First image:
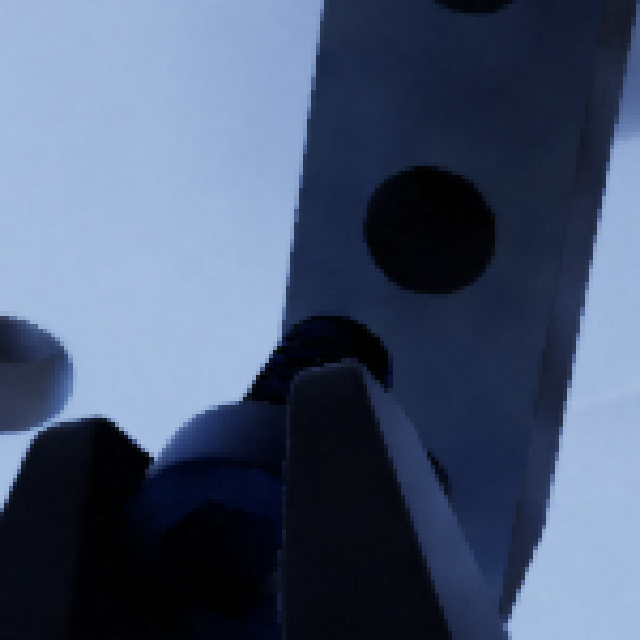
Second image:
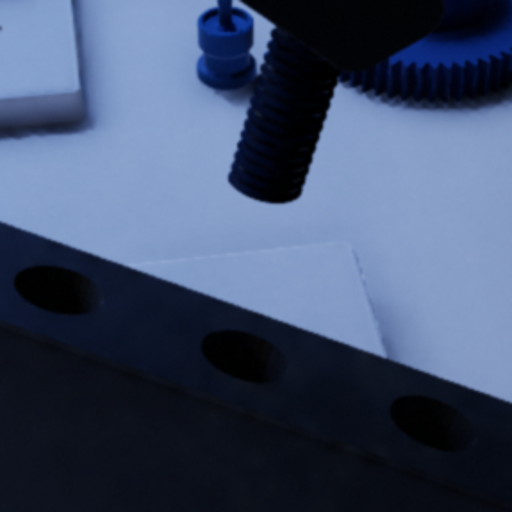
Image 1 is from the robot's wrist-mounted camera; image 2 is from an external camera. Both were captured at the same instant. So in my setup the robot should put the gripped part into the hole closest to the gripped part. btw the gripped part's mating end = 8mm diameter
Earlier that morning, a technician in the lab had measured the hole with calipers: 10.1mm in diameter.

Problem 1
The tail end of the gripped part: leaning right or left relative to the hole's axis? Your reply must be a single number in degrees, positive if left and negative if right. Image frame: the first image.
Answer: -2.5
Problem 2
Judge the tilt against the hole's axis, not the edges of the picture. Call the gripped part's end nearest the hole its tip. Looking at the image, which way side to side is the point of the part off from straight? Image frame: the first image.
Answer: Left
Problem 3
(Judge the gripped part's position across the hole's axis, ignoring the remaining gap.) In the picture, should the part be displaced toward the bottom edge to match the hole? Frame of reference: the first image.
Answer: No
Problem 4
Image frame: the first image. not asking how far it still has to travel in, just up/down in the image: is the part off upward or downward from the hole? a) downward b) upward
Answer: a
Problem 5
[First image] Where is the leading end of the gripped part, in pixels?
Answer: (334, 367)
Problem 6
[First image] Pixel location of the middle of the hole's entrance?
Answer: (429, 231)
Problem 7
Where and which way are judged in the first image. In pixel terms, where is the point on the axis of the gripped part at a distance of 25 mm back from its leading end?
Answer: (239, 534)
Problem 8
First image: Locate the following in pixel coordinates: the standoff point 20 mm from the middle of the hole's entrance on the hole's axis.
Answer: (364, 323)
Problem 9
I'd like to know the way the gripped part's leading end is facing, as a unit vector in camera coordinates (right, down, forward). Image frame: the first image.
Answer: [0.20, -0.30, 0.93]
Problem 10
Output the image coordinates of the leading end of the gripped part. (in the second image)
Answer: (264, 185)
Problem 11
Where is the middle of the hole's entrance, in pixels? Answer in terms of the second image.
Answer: (245, 355)
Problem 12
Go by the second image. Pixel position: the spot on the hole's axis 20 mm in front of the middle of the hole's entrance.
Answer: (298, 199)
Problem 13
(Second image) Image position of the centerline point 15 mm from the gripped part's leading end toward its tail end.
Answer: (303, 58)
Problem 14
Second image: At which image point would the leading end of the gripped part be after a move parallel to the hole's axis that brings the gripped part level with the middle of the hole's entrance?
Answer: (215, 336)
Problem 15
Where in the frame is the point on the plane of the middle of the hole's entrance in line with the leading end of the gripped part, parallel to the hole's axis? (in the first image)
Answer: (399, 275)
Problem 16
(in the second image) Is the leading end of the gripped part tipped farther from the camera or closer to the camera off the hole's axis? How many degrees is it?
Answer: Farther, 2.6°
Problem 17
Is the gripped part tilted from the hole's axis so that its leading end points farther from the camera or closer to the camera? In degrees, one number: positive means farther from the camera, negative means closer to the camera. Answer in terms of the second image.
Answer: 2.6
